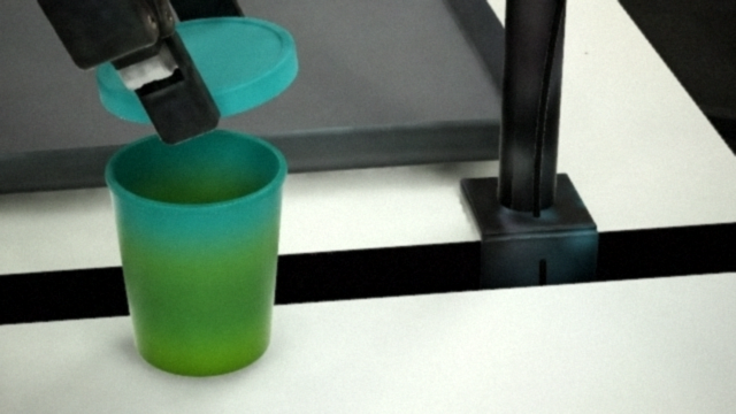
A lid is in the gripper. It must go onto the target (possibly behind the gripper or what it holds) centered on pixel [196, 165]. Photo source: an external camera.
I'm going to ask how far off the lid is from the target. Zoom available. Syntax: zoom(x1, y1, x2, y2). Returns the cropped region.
zoom(50, 0, 380, 330)
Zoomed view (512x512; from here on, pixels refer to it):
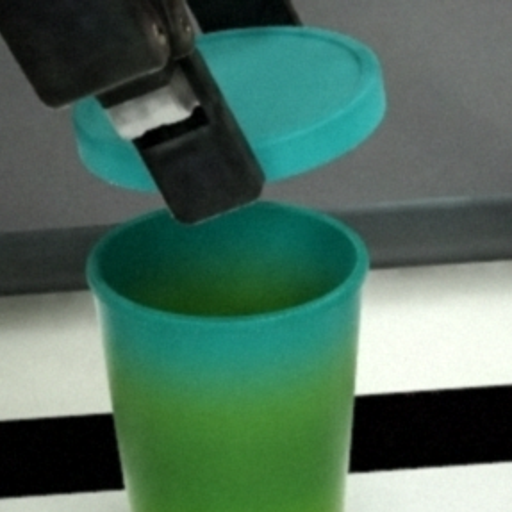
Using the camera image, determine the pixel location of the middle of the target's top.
(227, 257)
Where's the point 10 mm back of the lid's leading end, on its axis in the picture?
(225, 86)
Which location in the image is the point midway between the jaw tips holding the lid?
(263, 164)
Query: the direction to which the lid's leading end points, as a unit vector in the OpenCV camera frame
[0.12, 0.88, 0.46]
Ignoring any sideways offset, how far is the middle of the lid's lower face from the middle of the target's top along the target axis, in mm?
32 mm
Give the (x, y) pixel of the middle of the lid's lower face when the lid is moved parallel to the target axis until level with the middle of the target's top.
(237, 249)
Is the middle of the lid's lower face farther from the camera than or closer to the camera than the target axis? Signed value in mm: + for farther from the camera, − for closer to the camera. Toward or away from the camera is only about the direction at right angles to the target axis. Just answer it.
4
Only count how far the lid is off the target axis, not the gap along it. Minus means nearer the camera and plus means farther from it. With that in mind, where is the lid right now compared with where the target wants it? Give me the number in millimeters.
+4 mm
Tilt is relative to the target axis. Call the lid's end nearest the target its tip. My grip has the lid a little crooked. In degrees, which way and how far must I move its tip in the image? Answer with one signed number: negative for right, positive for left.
8°
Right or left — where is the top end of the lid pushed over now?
It is pushed over to the left.
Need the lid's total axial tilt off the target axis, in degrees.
8
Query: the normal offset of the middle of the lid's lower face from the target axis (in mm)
5
